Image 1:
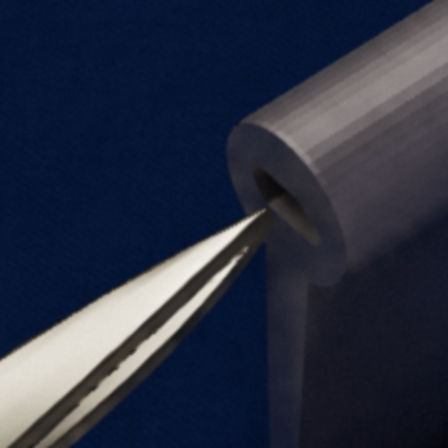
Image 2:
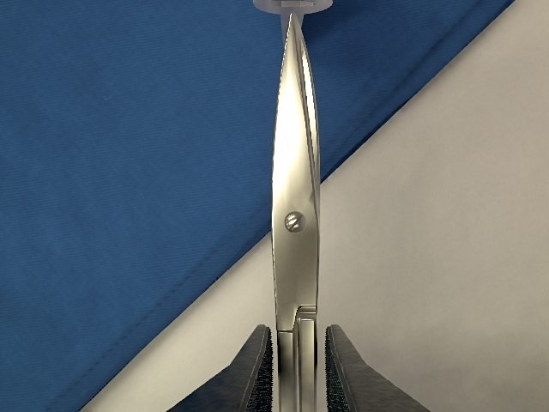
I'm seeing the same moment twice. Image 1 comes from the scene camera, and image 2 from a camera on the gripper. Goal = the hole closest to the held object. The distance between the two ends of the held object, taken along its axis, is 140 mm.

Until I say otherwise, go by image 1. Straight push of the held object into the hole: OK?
Not yet. Swing the held object's back end 5.1° toward the top of the picture and 6.8° nearer to the camera, pivoting on its leading end. Then guide it straight in.
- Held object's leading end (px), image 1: [271, 215]
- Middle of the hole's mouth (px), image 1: [285, 205]
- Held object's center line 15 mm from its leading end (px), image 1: [148, 311]
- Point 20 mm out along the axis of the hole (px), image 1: [117, 313]
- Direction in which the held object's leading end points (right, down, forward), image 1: [0.76, -0.60, 0.25]
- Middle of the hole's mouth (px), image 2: [293, 3]
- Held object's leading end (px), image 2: [293, 11]
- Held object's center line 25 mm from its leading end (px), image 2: [295, 125]
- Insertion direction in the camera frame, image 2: [-0.01, -1.00, -0.03]
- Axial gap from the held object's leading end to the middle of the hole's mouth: 2 mm
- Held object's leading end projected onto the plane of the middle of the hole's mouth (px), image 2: [293, 3]
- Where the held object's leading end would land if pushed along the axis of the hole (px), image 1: [286, 205]
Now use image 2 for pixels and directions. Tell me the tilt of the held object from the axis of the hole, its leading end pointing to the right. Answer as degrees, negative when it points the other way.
-0.6
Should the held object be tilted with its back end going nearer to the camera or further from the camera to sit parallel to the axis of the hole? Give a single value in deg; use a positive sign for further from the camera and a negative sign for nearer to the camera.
-8.5
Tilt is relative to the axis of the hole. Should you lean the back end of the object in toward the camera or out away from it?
toward
